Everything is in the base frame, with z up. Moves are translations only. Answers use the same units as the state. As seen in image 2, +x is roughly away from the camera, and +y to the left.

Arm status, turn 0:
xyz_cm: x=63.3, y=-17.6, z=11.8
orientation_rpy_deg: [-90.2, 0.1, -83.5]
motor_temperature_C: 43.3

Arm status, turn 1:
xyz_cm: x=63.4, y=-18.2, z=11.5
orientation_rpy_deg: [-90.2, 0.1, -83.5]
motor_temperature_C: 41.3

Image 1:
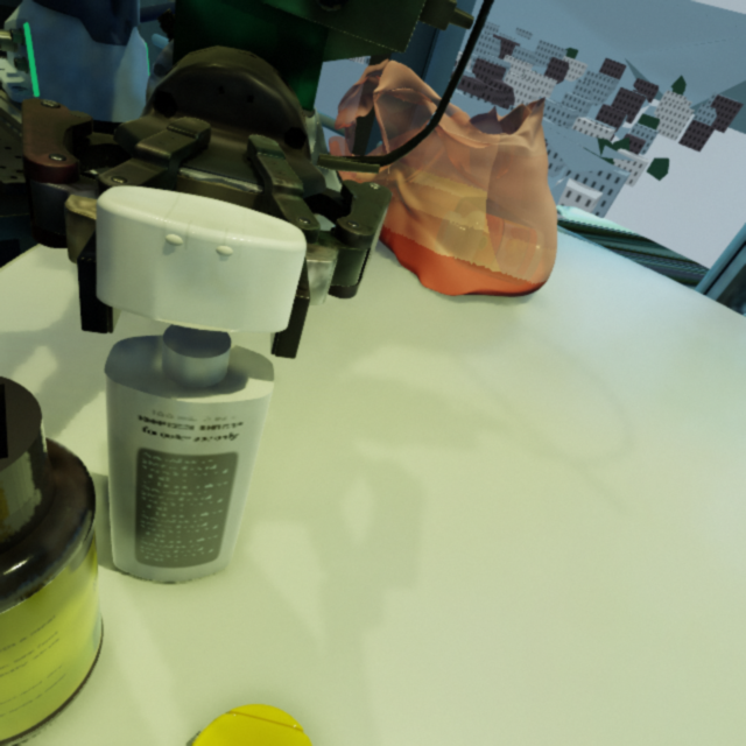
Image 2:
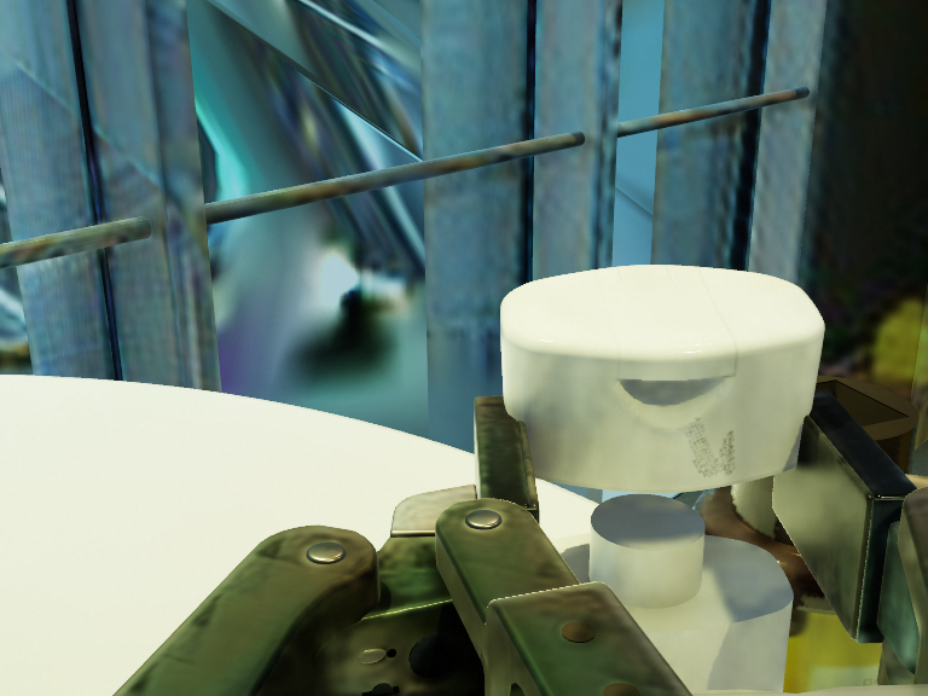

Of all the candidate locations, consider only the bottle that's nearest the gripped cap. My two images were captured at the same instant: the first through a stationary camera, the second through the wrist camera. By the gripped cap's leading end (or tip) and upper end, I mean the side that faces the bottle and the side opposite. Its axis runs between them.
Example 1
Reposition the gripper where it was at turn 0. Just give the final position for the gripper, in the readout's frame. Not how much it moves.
x=63.3, y=-17.6, z=11.8

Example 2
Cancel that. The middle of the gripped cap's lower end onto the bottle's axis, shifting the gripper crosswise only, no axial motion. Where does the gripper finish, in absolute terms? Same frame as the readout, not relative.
x=63.1, y=-18.2, z=11.5

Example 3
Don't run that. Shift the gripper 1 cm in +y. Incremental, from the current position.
x=0.0, y=1.0, z=0.0
